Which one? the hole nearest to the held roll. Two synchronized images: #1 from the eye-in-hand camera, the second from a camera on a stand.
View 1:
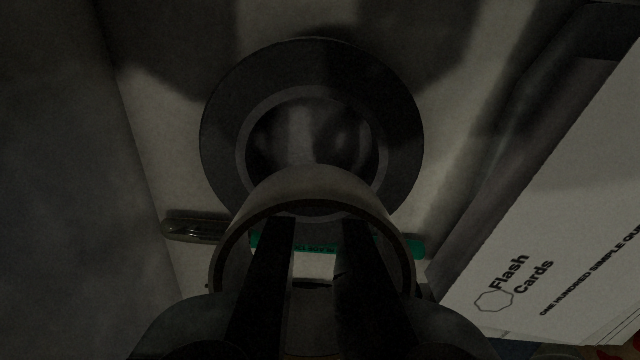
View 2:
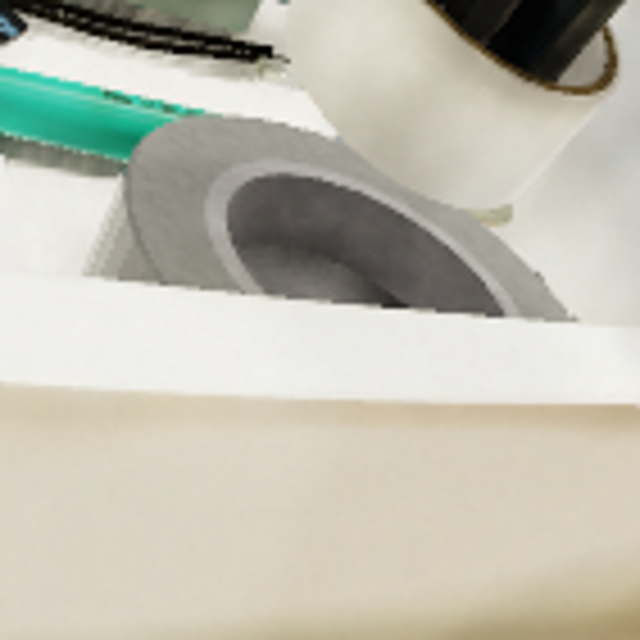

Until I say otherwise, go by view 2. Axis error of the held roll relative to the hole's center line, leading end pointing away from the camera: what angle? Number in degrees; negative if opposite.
9.3
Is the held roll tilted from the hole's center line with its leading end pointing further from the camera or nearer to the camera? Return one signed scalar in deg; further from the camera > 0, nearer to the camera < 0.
9.3
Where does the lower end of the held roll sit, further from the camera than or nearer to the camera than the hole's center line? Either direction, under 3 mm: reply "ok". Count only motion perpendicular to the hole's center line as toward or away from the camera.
further
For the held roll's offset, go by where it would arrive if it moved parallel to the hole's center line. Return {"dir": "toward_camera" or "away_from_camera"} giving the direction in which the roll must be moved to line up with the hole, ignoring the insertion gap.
{"dir": "toward_camera"}
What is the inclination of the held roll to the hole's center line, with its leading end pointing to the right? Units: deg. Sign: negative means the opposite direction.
-8.8
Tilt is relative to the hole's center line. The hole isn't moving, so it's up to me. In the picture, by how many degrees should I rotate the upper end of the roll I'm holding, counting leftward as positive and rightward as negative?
8.8°
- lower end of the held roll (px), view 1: (313, 235)
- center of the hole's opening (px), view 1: (312, 164)
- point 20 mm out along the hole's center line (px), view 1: (311, 194)
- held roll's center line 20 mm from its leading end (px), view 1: (313, 280)
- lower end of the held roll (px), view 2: (411, 90)
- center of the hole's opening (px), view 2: (371, 274)
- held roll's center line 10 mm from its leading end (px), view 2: (449, 44)
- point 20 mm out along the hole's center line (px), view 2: (431, 168)
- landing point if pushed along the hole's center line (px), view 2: (334, 229)
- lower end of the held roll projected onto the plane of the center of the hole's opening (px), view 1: (314, 188)
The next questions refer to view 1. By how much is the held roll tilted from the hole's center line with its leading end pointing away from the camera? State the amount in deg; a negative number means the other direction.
12.8
